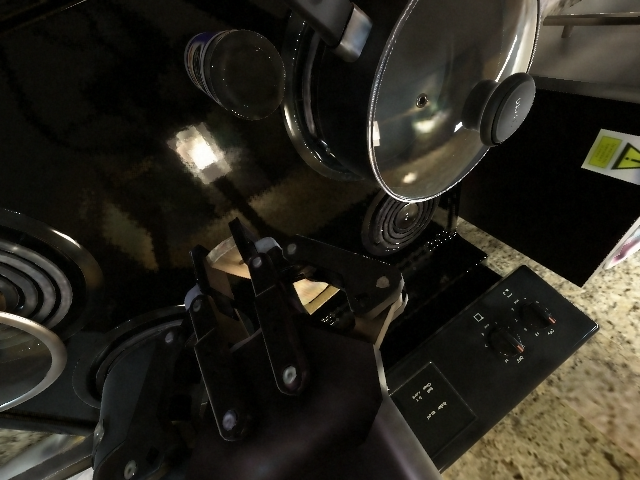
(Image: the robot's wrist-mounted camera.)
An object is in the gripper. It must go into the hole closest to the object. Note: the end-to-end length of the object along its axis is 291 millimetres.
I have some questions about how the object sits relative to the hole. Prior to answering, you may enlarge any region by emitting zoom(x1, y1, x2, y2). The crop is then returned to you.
zoom(260, 250, 360, 350)
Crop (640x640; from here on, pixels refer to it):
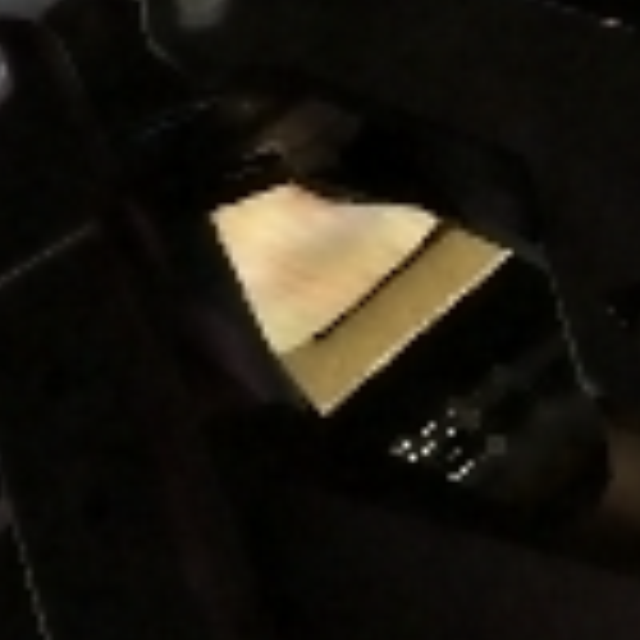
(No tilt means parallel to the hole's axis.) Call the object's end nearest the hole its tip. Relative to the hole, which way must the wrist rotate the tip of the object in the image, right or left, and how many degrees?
Left, 9.4 degrees
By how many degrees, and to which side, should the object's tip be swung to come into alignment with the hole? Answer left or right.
9.4 degrees, left
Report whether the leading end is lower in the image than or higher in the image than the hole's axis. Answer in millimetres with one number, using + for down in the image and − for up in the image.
+4.9
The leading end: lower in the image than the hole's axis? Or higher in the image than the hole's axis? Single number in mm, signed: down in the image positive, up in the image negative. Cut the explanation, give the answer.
+4.9
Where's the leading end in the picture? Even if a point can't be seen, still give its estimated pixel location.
(369, 279)
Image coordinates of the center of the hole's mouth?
(380, 263)
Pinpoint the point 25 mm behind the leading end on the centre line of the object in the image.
(348, 269)
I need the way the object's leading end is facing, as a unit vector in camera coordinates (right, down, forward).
[0.20, 0.29, 0.94]
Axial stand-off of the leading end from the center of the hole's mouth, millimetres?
Unclear from nearly end-on: about 0 to 35 mm. A side view would help.
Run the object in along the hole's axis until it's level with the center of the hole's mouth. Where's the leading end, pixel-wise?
(370, 282)
